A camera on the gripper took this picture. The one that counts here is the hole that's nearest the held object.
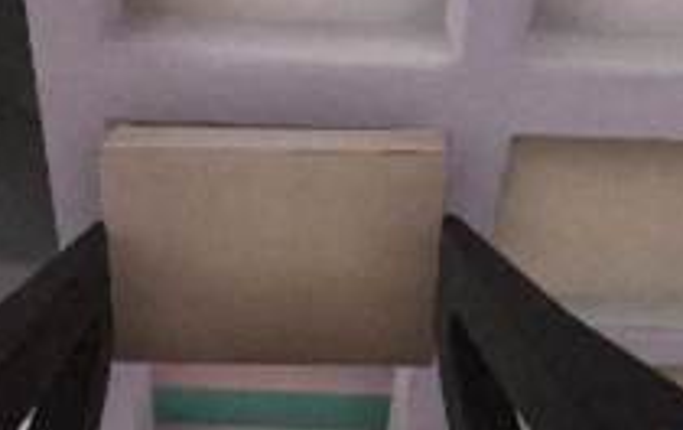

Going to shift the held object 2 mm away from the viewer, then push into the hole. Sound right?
No. Tilt the held object's tail end 11° away from the viewer, pivoting on its leading end. Then make that move, and push it straight in.
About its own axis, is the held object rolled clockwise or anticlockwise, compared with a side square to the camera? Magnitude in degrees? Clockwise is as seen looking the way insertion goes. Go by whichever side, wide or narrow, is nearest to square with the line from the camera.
anticlockwise, 3°
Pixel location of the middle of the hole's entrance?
(275, 227)
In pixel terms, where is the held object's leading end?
(274, 233)
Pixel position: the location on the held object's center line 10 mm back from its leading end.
(273, 262)
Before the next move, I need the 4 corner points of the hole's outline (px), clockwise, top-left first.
(107, 118), (451, 132), (421, 320), (125, 308)
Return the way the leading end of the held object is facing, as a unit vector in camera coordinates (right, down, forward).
[0.01, -0.26, 0.97]
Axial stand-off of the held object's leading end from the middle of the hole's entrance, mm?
5 mm
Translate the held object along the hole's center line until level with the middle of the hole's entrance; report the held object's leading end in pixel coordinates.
(275, 215)
